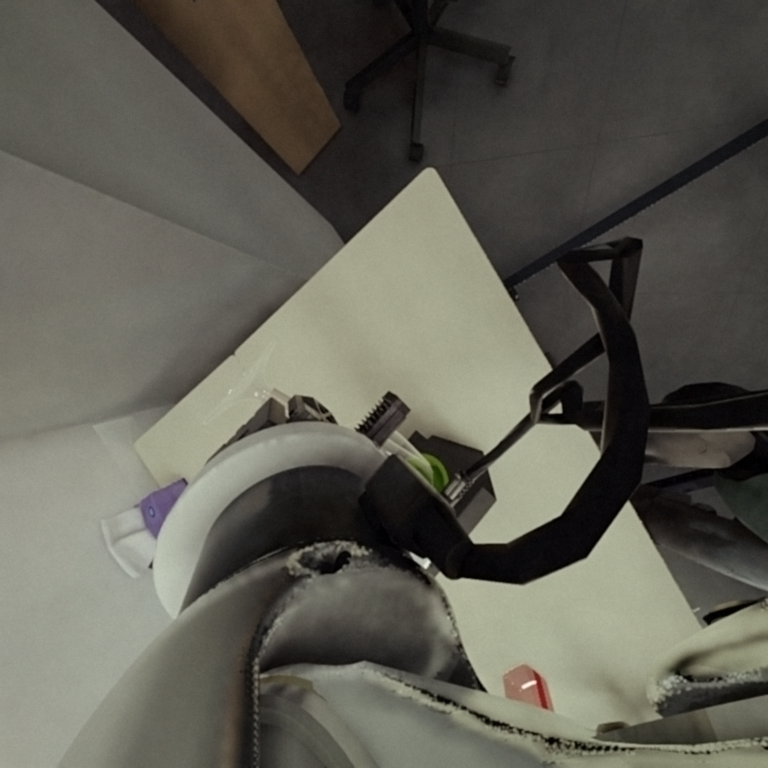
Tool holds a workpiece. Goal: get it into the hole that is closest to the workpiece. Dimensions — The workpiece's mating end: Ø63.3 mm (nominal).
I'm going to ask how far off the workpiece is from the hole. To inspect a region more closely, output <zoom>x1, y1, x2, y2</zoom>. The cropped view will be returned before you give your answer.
<zoom>220, 290, 550, 620</zoom>
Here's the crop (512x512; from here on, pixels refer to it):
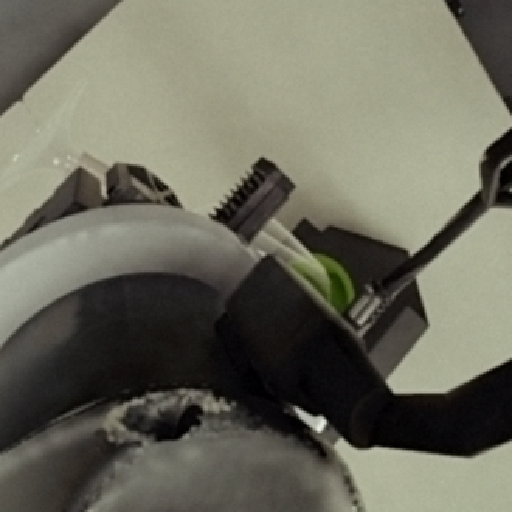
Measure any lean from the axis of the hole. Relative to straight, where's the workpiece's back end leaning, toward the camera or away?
It's leaning away from the camera.
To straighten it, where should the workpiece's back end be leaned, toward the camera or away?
It should be leaned toward the camera.
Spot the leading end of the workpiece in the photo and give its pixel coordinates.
(294, 301)
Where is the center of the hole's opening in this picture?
(302, 307)
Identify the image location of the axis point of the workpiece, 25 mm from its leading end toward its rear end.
(268, 285)
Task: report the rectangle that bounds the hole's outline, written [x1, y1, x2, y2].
[263, 260, 348, 362]
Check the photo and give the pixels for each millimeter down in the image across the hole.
1.6
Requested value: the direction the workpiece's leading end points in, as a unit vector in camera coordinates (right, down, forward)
[0.70, 0.58, 0.41]
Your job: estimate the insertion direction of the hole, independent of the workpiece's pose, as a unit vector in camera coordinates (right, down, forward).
[0.59, 0.59, 0.55]
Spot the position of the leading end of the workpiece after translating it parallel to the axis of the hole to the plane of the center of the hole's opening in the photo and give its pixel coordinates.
(302, 306)
